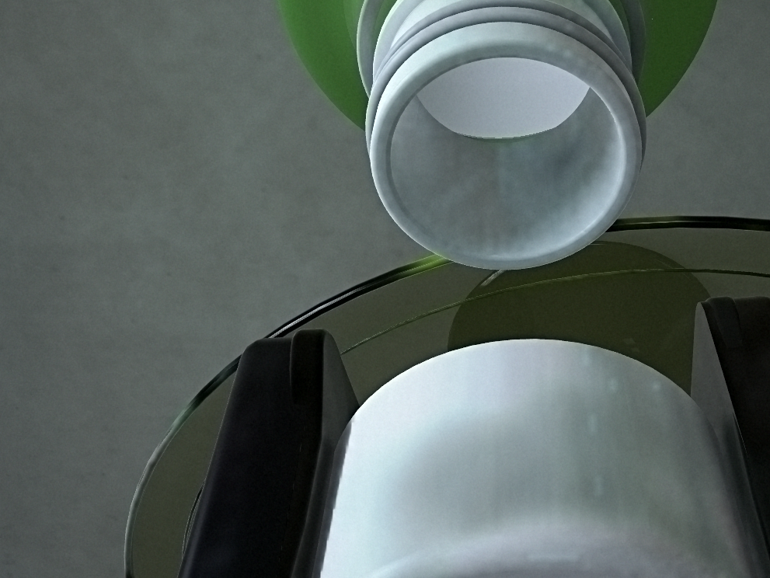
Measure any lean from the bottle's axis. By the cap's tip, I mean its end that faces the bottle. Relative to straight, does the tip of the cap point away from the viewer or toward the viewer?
away
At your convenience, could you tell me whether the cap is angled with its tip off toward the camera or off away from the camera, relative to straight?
Away
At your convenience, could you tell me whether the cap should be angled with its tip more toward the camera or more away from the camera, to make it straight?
Toward
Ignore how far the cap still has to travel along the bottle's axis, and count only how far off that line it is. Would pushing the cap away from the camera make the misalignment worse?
Yes
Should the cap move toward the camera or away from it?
toward
